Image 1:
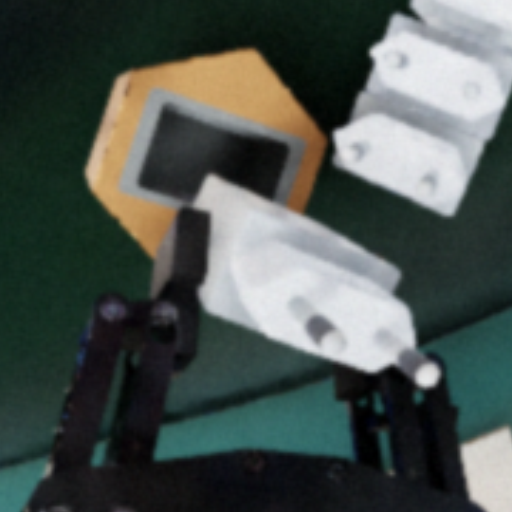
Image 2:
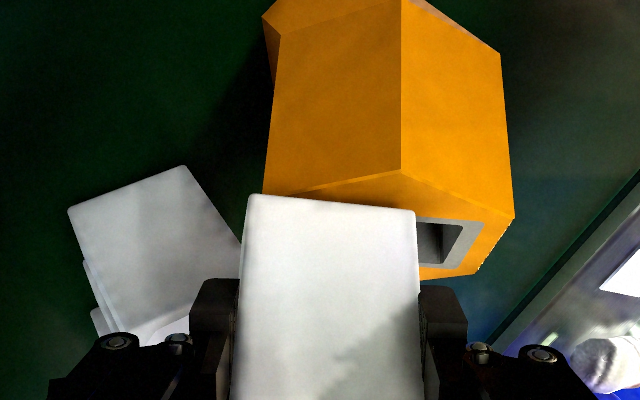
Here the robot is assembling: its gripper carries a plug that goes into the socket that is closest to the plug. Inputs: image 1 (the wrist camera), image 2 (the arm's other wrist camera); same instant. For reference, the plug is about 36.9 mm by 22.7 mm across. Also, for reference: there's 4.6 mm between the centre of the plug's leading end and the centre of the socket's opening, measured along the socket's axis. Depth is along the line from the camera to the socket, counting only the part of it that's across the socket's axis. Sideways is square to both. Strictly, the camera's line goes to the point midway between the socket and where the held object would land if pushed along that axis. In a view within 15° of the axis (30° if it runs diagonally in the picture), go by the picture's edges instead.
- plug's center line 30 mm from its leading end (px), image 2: (322, 351)
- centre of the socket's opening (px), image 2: (378, 240)
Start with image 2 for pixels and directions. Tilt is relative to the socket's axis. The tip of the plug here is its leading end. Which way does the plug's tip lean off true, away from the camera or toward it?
Away
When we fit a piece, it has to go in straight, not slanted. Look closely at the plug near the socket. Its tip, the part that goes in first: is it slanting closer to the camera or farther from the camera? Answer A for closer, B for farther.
B
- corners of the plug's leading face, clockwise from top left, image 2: (249, 190), (416, 208), (389, 253), (241, 239)
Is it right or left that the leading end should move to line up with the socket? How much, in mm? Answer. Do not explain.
right, 13 mm
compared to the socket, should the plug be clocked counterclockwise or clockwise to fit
counterclockwise
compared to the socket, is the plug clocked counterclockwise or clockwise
clockwise
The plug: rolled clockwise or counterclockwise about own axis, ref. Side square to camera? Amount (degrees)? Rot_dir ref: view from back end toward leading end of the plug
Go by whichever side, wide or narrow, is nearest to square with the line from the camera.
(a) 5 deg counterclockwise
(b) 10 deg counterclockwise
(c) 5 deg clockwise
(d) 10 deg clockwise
d
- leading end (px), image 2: (325, 224)
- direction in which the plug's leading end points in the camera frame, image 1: [-0.21, -0.04, 0.98]
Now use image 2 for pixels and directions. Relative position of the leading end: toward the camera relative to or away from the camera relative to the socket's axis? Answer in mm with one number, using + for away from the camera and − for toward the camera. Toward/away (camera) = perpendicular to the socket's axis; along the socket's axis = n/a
-17
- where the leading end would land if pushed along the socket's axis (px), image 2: (326, 207)
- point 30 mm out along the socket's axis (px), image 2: (376, 356)
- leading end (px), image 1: (250, 237)
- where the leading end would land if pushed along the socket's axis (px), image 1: (245, 234)
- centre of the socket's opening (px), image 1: (215, 165)
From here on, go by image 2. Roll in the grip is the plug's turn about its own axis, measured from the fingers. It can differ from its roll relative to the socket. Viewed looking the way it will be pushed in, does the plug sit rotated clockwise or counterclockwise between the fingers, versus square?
clockwise
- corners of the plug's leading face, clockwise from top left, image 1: (207, 172), (324, 225), (289, 297), (171, 248)
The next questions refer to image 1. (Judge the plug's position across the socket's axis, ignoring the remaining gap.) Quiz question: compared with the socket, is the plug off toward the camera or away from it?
Away from it
